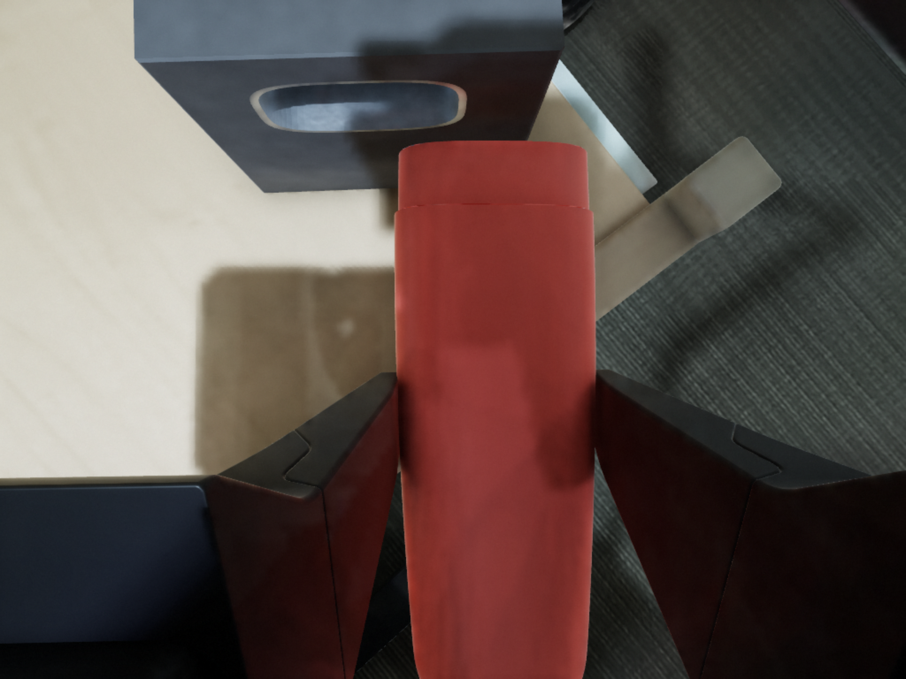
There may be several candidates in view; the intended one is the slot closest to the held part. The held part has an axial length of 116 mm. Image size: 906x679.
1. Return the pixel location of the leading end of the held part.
(491, 159)
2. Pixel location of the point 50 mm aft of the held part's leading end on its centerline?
(494, 386)
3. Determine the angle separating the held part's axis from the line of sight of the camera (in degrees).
65.5°
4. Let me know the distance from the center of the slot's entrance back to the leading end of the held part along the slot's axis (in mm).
13.1 mm
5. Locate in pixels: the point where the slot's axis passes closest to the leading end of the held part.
(364, 166)
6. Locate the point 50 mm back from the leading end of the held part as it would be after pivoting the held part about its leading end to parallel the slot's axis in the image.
(504, 386)
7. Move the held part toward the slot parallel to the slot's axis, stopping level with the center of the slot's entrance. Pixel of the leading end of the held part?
(488, 101)
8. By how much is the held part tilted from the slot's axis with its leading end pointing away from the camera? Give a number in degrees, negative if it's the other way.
1.7
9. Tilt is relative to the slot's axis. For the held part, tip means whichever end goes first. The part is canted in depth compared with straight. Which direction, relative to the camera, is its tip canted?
Away from the camera
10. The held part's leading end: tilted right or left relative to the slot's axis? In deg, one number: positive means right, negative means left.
2.7
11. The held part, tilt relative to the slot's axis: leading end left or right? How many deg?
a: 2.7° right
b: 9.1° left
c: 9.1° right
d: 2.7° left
a
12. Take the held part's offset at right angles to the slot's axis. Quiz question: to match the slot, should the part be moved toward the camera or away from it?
Away from it
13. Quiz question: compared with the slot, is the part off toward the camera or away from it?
Toward it
